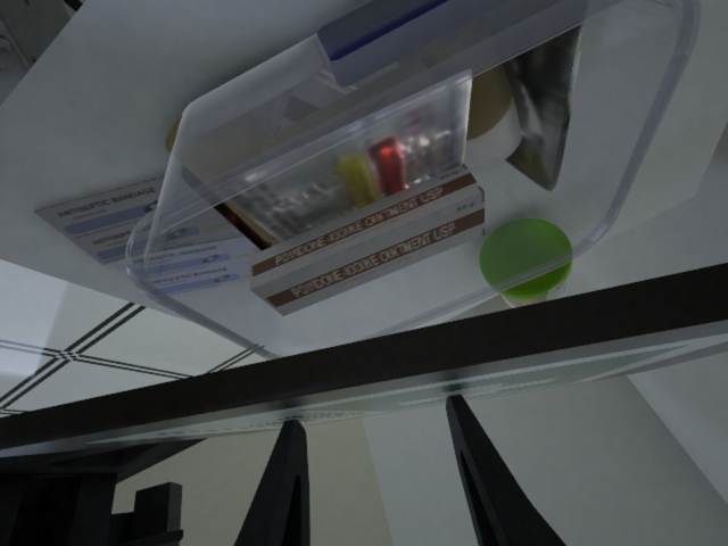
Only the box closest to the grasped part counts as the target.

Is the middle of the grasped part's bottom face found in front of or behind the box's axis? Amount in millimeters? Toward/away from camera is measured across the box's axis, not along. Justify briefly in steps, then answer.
Leading end at (383, 386), box at (418, 255)
Gap along the axis ≈ 44.2 mm
Pushed straight on, it lands at (352, 282)
Its miss has a component of 1.6 px away from the viewer
Scale that way ≈ 1.42 px/mm
Offset = 1.6 / 1.42 = 1.1 mm
=> 1.1 mm behind

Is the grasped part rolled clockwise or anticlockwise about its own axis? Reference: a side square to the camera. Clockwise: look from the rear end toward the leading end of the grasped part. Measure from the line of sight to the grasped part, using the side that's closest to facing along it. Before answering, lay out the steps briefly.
Across its leading end, its midline runs from (159, 426) to (719, 328)
Square to the camera, that would run from (107, 427) to (664, 345)
So it's rolled about 14° anticlockwise
=> anticlockwise

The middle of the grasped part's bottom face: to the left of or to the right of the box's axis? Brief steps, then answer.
Leading end at (383, 386), box at (418, 255)
Gap along the axis ≈ 44.2 mm
Pushed straight on, it lands at (352, 282)
Its miss has a component of 71.5 px to the left
Scale that way ≈ 2.47 px/mm
Offset = 71.5 / 2.47 = 28.9 mm
=> left

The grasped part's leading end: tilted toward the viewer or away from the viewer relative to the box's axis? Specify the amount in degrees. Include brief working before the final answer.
Leading end at (383, 386)
10 mm back along its center line: (388, 419)
If it were straight, that would be at (393, 417)
The difference has a component of 1.3 px away from the viewer
At about 0.81 px/mm, that's 1.3 / 0.81 = 1.6 mm
Its rear end leans asin(1.6 / 10) = 9° that way, so its leading end points toward the viewer
=> 9° toward

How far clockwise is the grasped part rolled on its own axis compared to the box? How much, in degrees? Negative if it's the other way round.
-1

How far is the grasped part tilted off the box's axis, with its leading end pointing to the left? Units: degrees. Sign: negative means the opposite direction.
-10

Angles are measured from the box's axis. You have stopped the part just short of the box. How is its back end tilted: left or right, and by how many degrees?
Left, 10°
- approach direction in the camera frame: [-0.26, -0.77, 0.58]
